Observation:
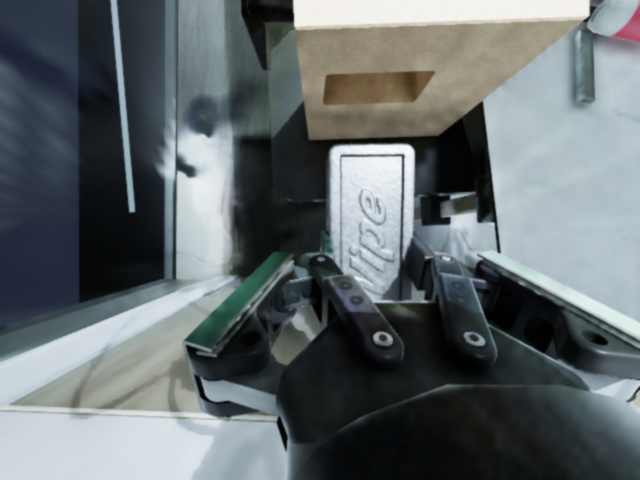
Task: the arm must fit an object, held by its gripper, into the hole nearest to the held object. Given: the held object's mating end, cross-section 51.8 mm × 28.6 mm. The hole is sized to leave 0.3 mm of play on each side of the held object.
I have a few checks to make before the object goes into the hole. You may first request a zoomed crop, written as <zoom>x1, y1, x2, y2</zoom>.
<zoom>170, 20, 500, 350</zoom>
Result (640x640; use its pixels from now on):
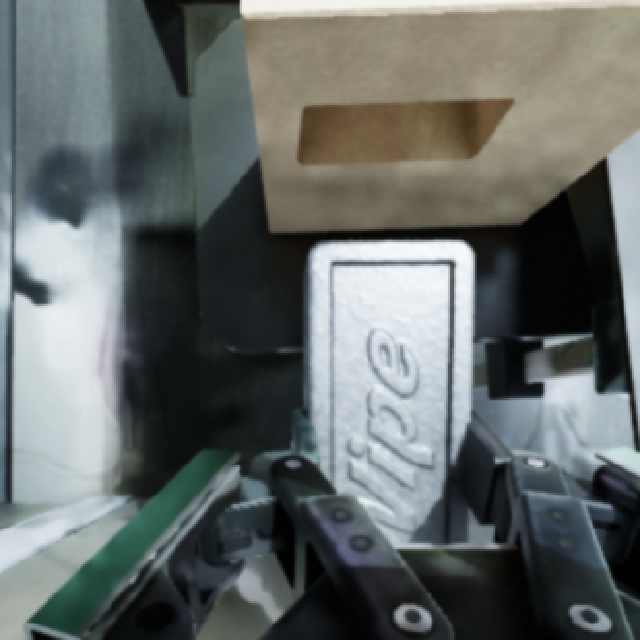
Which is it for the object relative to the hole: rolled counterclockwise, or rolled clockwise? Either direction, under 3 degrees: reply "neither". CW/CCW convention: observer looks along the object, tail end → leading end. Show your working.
Across its leading end, its midline runs from (312, 248) to (453, 247)
Matched to the hole, that would run from (312, 248) to (453, 247)
So it's rolled about 0°
Final answer: neither
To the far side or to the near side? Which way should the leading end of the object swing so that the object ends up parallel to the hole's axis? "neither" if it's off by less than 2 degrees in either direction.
neither
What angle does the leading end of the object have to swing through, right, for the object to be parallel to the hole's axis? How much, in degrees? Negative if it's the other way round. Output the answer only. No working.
-2
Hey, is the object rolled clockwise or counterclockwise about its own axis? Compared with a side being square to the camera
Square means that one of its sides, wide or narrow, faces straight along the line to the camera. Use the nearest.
clockwise
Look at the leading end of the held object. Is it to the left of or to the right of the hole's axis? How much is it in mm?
left, 4.6 mm
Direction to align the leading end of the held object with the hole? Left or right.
right
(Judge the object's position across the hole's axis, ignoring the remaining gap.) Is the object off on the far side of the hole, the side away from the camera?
Yes
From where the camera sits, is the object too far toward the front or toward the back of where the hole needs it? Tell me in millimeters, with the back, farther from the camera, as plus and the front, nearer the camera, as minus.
+28.3 mm
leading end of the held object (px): (382, 248)
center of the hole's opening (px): (395, 135)
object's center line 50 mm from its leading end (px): (381, 402)
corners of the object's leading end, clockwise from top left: (314, 235), (468, 234), (440, 258), (311, 259)
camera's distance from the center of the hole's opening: 15.6 cm
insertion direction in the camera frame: [-0.03, -1.00, -0.04]
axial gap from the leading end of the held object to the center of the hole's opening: 20.7 mm
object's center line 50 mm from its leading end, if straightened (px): (386, 402)
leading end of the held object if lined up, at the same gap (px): (397, 214)
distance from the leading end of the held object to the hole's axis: 28.7 mm
